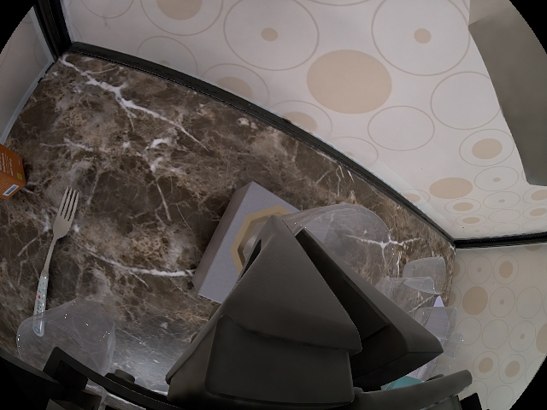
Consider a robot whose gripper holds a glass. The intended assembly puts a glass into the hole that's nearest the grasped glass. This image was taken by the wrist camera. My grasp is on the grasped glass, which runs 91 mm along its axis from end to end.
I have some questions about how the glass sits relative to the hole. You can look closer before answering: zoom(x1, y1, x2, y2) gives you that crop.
zoom(200, 190, 330, 320)
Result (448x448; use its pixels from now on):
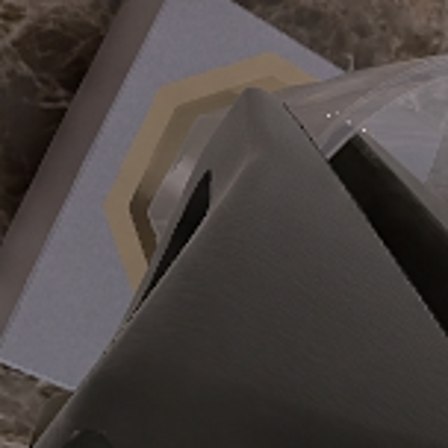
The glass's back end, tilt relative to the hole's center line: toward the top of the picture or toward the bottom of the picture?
down
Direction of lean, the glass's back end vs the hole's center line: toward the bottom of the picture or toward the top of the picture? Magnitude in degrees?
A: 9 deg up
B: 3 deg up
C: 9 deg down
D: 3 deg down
C
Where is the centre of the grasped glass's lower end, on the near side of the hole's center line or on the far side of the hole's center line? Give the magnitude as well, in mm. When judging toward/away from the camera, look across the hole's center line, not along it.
0.3 mm to the near side
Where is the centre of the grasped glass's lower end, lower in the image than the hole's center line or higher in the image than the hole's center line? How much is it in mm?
0.5 mm lower
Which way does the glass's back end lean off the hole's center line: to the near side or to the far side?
near side
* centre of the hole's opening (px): (263, 212)
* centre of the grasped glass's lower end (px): (277, 216)
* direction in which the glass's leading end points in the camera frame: [-0.31, 0.00, 0.95]
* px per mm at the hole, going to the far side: 3.4
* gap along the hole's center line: 8.8 mm
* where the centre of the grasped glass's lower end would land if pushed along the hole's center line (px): (262, 214)
